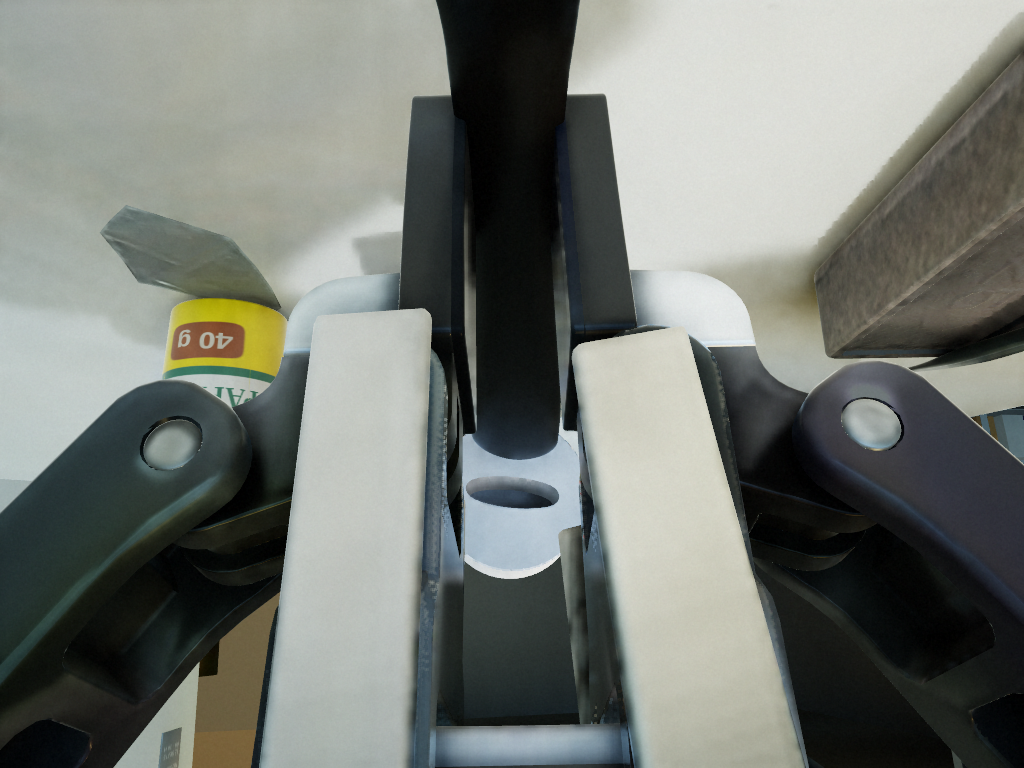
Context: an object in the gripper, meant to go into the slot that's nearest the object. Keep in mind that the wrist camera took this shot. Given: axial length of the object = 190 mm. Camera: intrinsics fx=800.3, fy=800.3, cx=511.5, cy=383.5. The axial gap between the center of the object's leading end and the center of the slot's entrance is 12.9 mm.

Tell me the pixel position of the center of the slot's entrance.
[512, 492]
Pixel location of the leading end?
[514, 455]
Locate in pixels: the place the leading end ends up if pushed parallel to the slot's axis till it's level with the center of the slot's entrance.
[512, 466]
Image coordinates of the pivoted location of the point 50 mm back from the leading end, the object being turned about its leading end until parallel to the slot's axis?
[521, 396]
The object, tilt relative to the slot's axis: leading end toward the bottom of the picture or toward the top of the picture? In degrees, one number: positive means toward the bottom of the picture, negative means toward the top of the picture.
11.3
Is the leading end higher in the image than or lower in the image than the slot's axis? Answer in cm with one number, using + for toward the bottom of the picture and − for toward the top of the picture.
-0.65
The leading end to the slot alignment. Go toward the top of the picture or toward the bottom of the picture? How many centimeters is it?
Down, 0.65 cm
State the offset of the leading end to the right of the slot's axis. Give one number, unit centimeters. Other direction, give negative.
0.01
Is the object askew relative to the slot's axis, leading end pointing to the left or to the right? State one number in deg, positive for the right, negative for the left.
0.9
